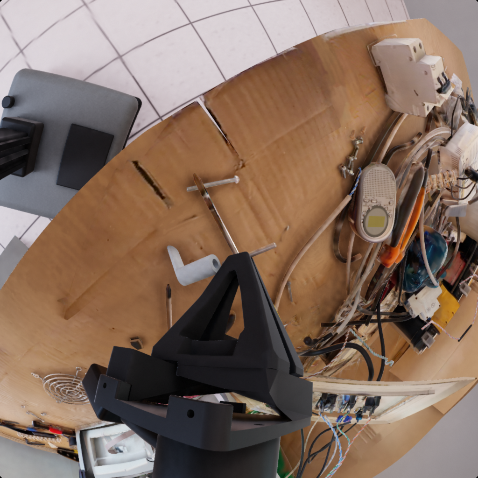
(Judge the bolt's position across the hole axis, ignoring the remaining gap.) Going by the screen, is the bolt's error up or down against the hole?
The error is down on the screen.
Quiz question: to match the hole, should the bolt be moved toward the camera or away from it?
Toward it
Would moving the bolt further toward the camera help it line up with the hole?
Yes
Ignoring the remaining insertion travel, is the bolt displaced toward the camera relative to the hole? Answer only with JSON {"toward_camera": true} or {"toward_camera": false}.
{"toward_camera": false}
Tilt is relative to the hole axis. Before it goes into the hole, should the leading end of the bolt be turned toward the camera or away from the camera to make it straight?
away
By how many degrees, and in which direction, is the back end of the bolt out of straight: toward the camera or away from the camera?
3.5°, away from the camera
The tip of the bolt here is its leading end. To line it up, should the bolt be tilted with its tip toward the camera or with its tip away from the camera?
Tilt it 3.5° with its tip away from the camera.
